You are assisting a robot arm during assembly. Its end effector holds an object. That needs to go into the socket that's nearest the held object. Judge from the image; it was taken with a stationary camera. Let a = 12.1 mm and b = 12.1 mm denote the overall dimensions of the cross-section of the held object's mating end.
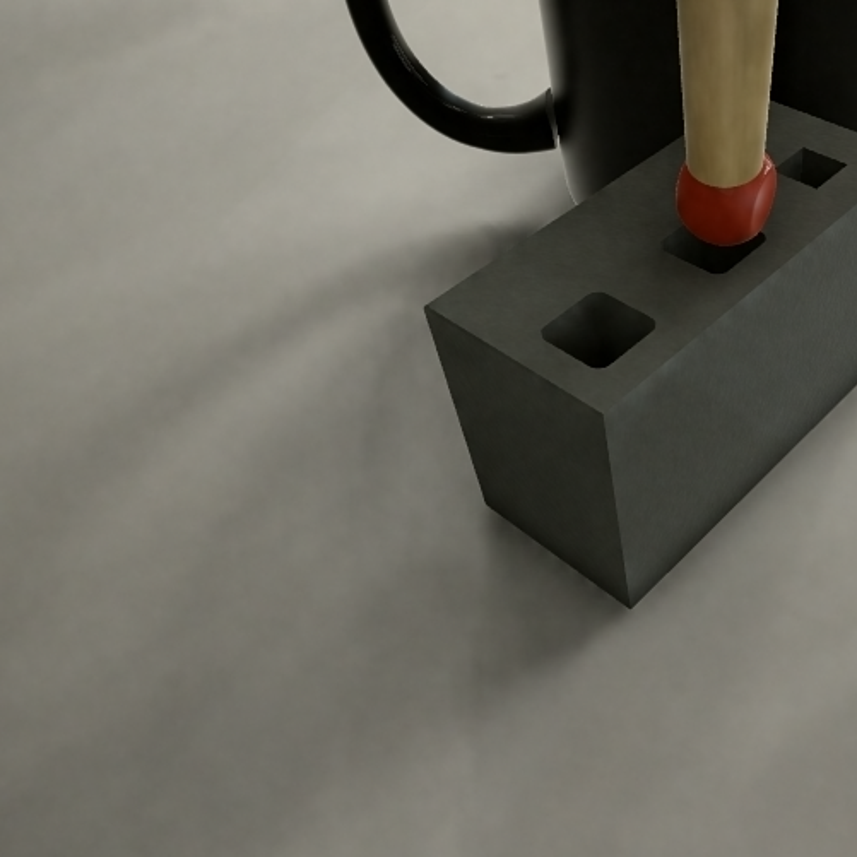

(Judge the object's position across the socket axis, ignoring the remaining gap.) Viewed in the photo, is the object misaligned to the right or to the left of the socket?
Right
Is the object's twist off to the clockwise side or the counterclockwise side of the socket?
counterclockwise
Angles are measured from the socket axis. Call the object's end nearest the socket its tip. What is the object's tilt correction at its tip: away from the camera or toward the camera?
The tip needs 9° toward the camera.
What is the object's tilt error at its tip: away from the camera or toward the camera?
The tip is off by 9° away from the camera.
